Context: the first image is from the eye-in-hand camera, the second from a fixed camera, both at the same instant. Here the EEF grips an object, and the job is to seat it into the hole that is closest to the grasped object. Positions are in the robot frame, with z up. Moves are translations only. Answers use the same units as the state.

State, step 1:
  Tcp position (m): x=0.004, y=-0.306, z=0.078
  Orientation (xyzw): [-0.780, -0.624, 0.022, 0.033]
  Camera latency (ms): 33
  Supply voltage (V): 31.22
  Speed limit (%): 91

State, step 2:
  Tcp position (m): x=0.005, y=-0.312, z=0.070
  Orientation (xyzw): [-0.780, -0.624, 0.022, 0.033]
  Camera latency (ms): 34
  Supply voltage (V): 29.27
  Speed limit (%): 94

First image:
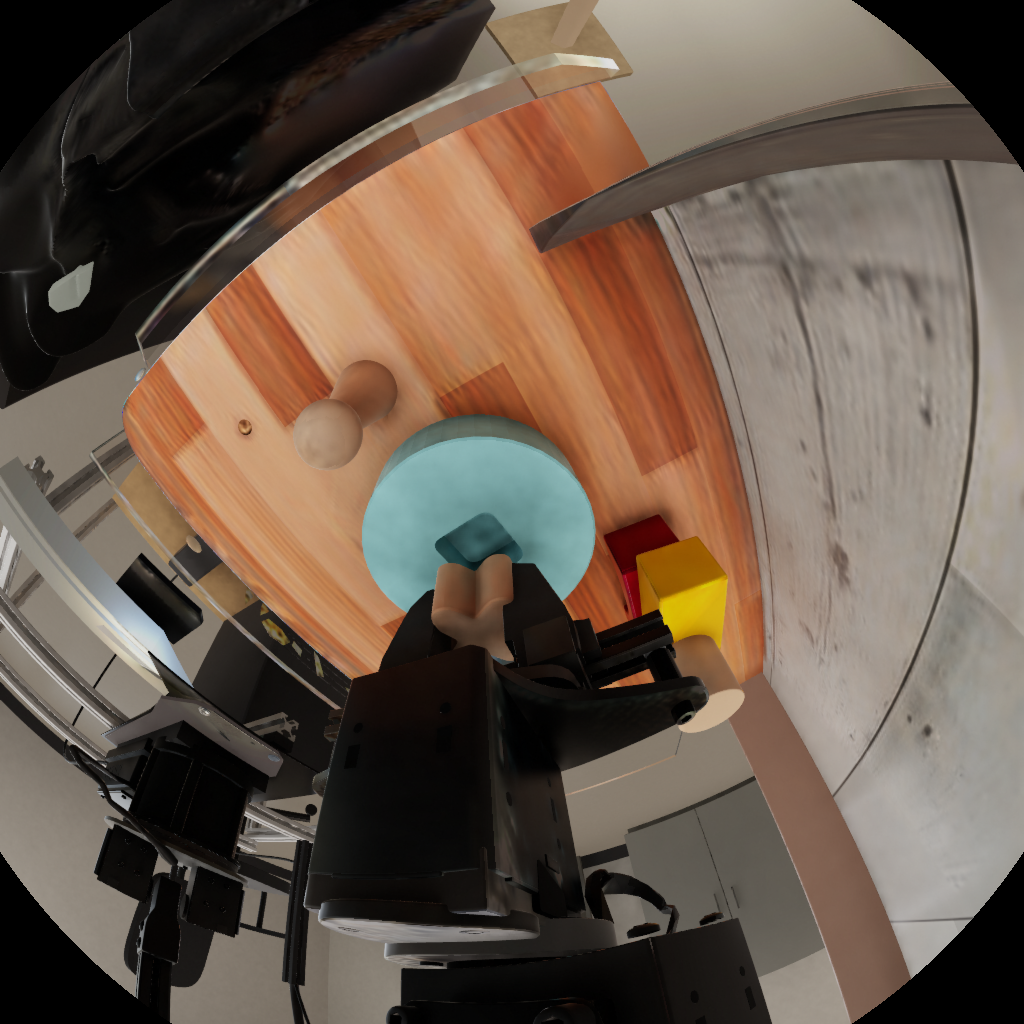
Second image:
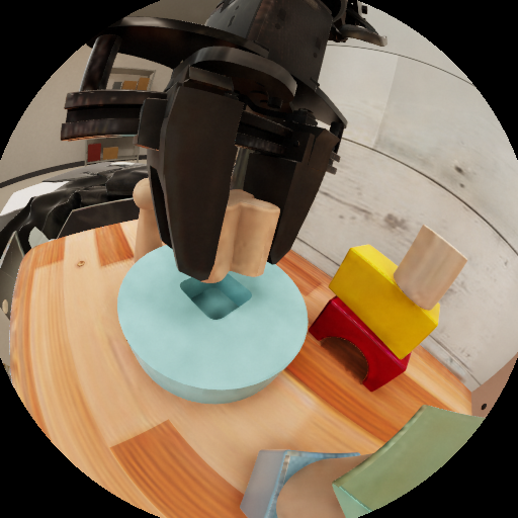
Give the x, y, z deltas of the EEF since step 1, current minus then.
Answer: x=0.001, y=-0.006, z=-0.008

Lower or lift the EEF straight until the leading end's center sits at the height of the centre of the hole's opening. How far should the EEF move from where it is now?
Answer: x=0.000, y=0.000, z=-0.020
